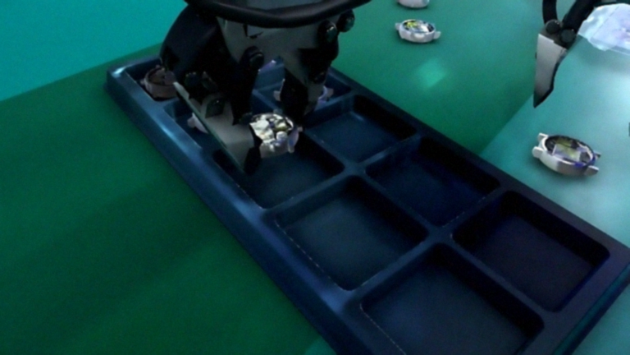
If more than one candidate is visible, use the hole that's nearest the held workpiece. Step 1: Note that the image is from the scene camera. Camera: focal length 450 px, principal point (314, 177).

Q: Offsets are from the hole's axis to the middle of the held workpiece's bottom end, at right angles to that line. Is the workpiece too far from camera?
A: Yes

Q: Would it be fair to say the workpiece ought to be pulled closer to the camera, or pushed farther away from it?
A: pulled

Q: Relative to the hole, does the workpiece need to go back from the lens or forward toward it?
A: Forward toward the lens, 9.2 mm.

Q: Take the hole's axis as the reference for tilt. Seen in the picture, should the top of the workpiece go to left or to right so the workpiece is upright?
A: right

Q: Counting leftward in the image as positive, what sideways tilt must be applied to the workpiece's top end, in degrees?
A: -6°

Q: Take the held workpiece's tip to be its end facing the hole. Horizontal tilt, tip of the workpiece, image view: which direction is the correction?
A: Left

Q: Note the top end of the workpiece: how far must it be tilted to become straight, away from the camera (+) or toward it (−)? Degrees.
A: -2°

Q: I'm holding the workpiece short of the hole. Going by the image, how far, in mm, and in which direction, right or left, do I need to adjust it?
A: 5.6 mm, right

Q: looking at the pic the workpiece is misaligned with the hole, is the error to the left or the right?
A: to the left

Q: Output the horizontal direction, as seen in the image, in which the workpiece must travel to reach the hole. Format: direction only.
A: right
